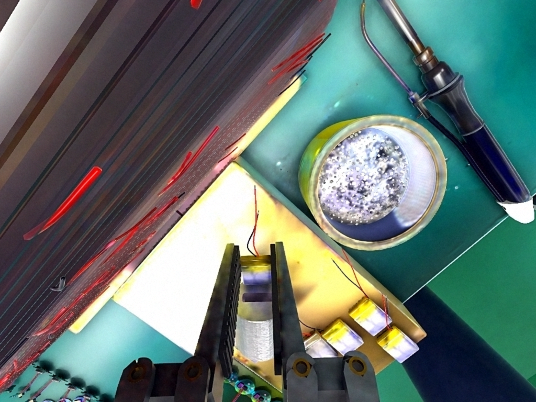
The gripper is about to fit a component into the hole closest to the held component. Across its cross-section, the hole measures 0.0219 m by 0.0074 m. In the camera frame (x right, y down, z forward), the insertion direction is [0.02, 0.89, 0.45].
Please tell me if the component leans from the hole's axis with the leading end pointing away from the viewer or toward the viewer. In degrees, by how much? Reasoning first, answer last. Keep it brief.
If it were straight, the component would be seen about 46° from end-on
It's seen about 29° from end-on
Its tail end leans 46 - 29 = 17° toward the viewer, so its leading end points away from the viewer
Final answer: 17 degrees away

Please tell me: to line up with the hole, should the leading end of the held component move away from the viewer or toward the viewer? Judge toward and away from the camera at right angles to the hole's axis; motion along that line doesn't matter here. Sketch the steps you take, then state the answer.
Leading end at [257, 281], hole at [259, 297]
Gap along the axis ≈ 1.8 mm
Pushed straight in, it lands at [257, 283]
Its miss has a component of 14.1 px away from the viewer
Scale that way ≈ 1.14 px/mm
Offset = 14.1 / 1.14 = 12.4 mm
Final answer: Toward
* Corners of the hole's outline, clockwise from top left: [242, 293], [275, 292], [276, 301], [241, 302]
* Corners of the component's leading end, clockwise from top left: [243, 278], [272, 277], [272, 284], [243, 285]
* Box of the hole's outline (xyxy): [241, 292, 276, 302]
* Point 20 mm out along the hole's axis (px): [257, 273]
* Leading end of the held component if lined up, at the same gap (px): [259, 295]
